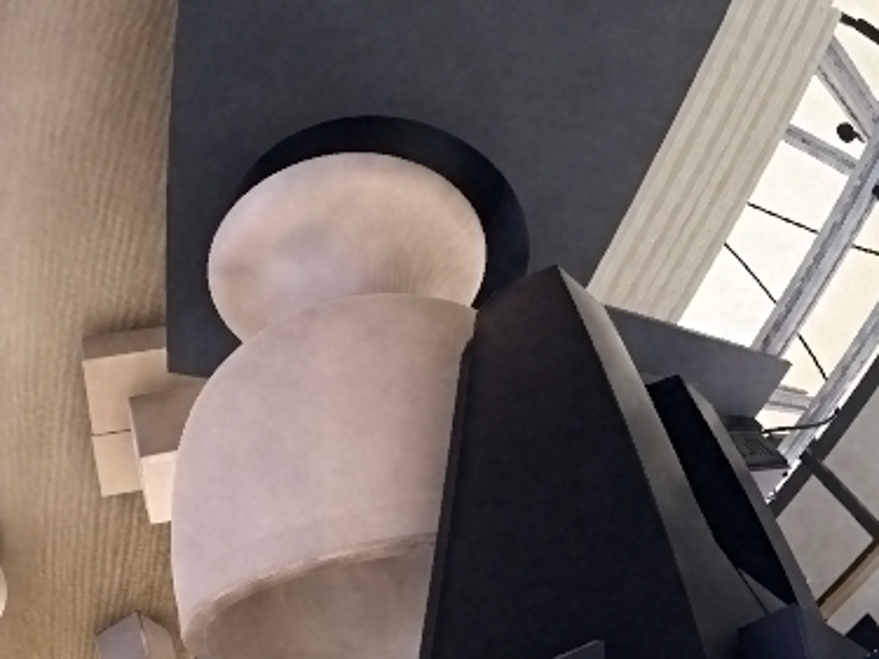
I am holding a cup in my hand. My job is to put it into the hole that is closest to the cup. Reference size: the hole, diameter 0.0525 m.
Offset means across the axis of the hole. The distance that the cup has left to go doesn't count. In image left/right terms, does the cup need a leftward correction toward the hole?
No
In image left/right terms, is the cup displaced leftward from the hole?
Yes
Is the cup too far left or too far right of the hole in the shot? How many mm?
Left, 4 mm
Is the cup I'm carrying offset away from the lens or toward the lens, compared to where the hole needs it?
It's offset toward the lens.
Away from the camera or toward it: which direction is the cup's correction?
Away from the camera.
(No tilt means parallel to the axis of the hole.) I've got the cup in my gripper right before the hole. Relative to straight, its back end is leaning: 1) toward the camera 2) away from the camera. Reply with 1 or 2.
2
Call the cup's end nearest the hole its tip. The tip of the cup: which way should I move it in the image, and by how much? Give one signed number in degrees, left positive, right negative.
-11°
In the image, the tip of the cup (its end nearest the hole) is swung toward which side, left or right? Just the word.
left
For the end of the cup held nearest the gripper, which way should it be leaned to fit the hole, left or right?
left
